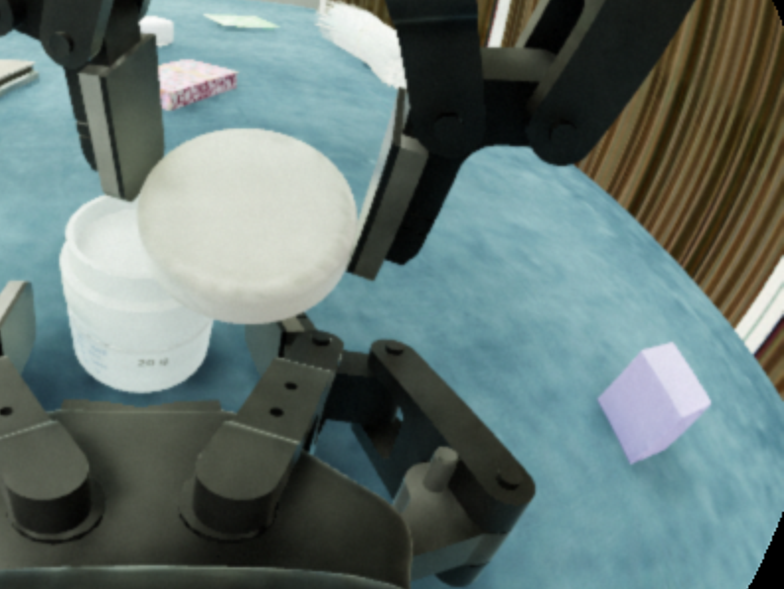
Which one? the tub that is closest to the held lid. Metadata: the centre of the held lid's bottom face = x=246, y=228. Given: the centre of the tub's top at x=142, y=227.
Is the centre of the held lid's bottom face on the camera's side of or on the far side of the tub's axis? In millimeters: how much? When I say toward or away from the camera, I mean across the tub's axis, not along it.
8.9 mm to the camera's side

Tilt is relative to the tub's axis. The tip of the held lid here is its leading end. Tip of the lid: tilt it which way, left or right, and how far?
7° to the left

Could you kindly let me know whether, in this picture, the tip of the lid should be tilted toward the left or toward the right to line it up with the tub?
The tip should be tilted toward the left.

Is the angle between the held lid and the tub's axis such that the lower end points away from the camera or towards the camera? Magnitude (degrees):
18° away

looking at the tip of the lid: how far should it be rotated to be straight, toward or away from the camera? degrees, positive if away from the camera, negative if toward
-18°
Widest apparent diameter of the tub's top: 151 px
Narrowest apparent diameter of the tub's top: 87 px
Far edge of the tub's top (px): x=151, y=189
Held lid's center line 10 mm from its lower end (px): x=247, y=203
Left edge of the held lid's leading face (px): x=141, y=226
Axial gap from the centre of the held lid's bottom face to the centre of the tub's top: 9.2 mm
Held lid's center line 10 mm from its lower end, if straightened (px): x=251, y=195
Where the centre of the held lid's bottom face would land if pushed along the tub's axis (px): x=241, y=256
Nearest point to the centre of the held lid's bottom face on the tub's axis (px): x=142, y=200
